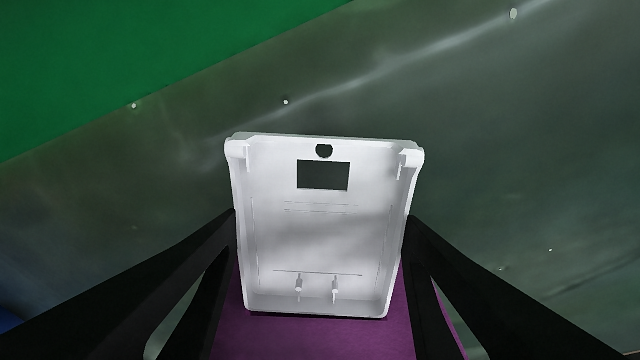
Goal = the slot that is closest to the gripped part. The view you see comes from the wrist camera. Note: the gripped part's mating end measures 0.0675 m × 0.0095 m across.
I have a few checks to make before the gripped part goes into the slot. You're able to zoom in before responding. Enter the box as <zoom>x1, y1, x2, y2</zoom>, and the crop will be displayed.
<zoom>160, 70, 420, 330</zoom>
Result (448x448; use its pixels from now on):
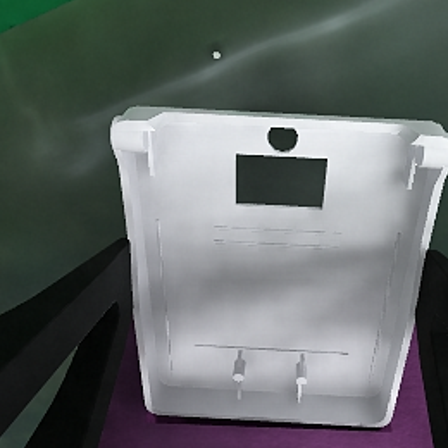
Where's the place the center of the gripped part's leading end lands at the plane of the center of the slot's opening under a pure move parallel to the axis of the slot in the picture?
(268, 409)
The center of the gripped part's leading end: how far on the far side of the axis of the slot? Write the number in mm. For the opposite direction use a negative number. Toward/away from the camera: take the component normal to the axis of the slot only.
0.8
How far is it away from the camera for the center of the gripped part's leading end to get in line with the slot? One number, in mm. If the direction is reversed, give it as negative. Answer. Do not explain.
-0.8
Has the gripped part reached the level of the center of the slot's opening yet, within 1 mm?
yes
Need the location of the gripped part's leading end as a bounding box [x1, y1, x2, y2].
[149, 387, 386, 429]
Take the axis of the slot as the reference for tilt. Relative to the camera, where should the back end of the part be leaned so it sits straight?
Away from the camera
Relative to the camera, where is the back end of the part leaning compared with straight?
Toward the camera
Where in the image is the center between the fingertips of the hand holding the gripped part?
(275, 264)
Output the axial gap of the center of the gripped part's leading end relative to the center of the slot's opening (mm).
0.9 mm
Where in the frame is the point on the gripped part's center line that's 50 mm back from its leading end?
(275, 267)
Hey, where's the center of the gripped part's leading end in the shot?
(268, 407)
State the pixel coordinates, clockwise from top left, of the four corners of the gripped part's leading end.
(157, 387), (381, 399), (386, 429), (149, 415)
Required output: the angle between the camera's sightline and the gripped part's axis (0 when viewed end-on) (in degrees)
37.0°
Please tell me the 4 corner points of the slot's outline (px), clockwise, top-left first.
(153, 392), (385, 401), (392, 432), (144, 422)
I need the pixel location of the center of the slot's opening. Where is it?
(269, 411)
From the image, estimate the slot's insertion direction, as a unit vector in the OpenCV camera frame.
[-0.05, 0.90, 0.43]
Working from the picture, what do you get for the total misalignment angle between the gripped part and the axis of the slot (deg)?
3.8°
